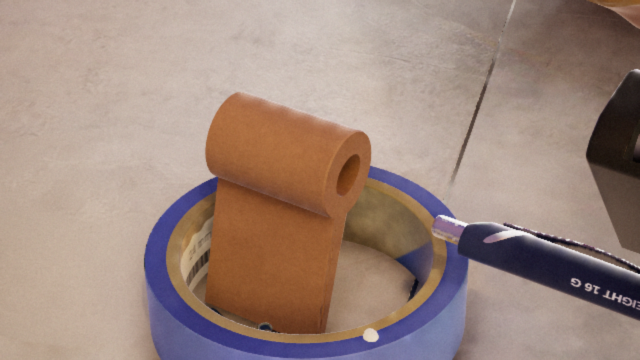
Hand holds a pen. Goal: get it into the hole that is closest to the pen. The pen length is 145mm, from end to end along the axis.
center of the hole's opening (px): x=348, y=175
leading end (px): x=434, y=224
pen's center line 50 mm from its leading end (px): x=603, y=285
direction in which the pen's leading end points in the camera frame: [-0.85, -0.31, 0.43]
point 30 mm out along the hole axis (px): x=442, y=207
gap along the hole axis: 29 mm
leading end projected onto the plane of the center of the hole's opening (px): x=344, y=192

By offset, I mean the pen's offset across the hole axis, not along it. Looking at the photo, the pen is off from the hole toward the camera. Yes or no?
No

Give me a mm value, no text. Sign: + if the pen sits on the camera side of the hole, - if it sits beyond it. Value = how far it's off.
-1

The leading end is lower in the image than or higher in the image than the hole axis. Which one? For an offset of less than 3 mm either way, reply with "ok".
lower

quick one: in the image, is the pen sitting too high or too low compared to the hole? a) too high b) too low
b
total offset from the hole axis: 5 mm
